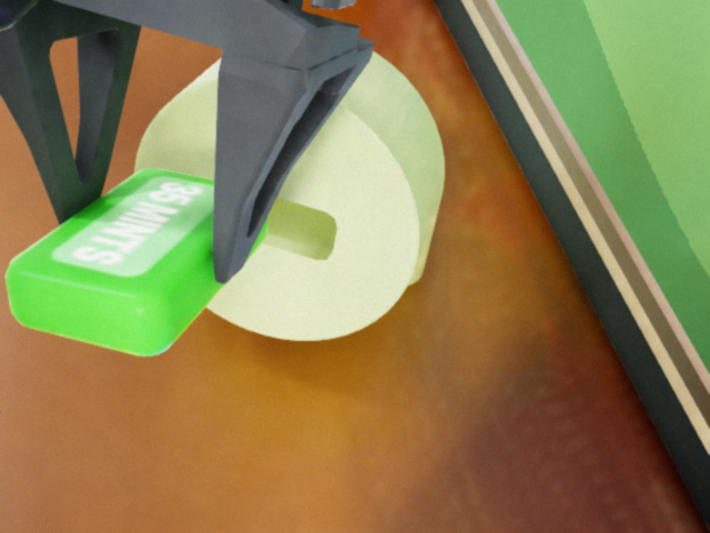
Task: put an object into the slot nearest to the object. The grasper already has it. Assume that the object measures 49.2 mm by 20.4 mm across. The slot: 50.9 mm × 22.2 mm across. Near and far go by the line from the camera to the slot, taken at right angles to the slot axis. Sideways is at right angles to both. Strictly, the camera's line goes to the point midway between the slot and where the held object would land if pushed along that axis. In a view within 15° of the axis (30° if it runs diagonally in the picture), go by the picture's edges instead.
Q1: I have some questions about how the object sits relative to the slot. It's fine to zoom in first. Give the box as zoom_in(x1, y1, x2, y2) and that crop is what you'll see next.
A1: zoom_in(20, 0, 430, 410)
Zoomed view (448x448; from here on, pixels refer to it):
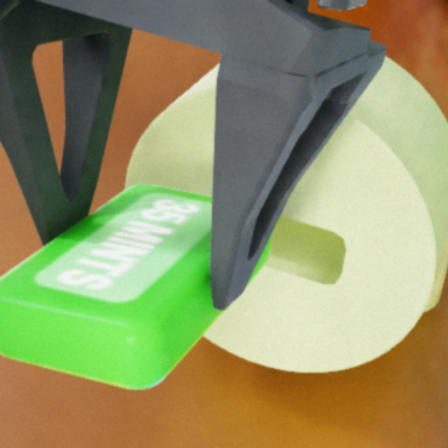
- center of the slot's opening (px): (274, 242)
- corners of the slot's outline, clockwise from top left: (208, 194), (348, 236), (338, 288), (204, 247)
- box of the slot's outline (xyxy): [204, 194, 348, 288]
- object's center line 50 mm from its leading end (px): (124, 290)
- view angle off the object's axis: 36°
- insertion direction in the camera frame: [0.26, -0.54, 0.80]
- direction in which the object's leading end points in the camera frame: [0.30, -0.46, 0.84]
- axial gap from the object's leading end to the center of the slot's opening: 24.0 mm
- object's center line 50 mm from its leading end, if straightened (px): (131, 304)
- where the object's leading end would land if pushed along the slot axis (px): (234, 184)

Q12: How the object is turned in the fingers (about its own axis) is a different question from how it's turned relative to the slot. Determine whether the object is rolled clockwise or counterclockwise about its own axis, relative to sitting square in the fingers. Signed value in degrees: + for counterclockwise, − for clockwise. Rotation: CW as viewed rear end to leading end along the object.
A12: 7

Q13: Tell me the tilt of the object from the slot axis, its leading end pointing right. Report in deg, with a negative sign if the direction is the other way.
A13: 5

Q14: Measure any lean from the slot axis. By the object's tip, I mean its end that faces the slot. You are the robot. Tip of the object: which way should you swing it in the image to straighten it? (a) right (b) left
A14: b

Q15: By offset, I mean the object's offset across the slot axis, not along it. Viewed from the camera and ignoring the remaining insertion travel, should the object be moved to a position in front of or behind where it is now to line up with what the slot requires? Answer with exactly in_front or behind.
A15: behind

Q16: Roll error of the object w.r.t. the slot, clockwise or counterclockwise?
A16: counterclockwise

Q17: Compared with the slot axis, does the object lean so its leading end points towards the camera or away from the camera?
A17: away

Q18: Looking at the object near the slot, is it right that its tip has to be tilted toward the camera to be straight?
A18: Yes
